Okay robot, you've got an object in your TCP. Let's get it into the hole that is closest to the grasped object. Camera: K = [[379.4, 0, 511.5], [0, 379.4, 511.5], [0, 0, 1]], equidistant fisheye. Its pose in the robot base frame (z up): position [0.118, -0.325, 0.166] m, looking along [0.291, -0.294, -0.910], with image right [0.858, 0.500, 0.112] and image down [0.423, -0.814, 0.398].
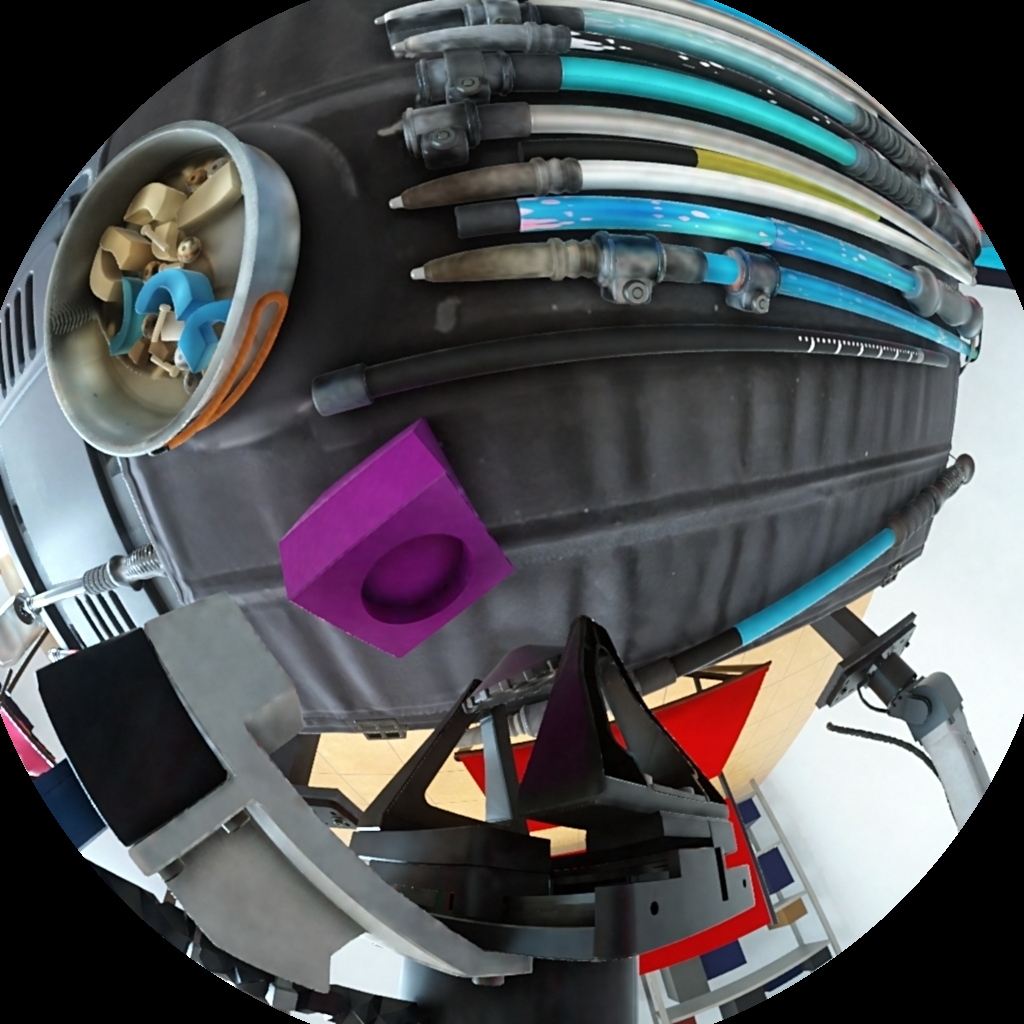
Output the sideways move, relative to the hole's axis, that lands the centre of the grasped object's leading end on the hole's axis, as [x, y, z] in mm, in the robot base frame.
[-27.2, 5.2, 16.1]
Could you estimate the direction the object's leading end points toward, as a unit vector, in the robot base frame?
[-0.51, 0.28, -0.81]
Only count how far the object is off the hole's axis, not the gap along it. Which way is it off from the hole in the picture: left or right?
Right
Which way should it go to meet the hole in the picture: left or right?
Left
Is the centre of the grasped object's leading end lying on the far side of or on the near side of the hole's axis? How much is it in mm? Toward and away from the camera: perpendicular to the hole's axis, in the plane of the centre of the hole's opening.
Far side, 27.4 mm
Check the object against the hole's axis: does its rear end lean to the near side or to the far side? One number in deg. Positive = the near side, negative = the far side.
-12
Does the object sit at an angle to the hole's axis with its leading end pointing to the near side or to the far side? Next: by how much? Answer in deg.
Near side, 12 degrees
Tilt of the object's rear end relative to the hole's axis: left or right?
Left
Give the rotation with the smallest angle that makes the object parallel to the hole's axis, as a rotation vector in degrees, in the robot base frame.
[-14, -2, 8]
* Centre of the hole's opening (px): [419, 583]
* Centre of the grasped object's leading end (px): [518, 650]
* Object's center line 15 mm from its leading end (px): [535, 686]
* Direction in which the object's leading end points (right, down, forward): [-0.39, -0.77, 0.51]
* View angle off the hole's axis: 51 degrees
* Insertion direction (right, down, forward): [-0.53, -0.56, 0.64]
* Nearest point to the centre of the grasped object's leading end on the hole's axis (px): [458, 649]
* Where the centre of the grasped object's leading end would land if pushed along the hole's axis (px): [478, 595]
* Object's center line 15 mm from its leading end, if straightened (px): [541, 681]
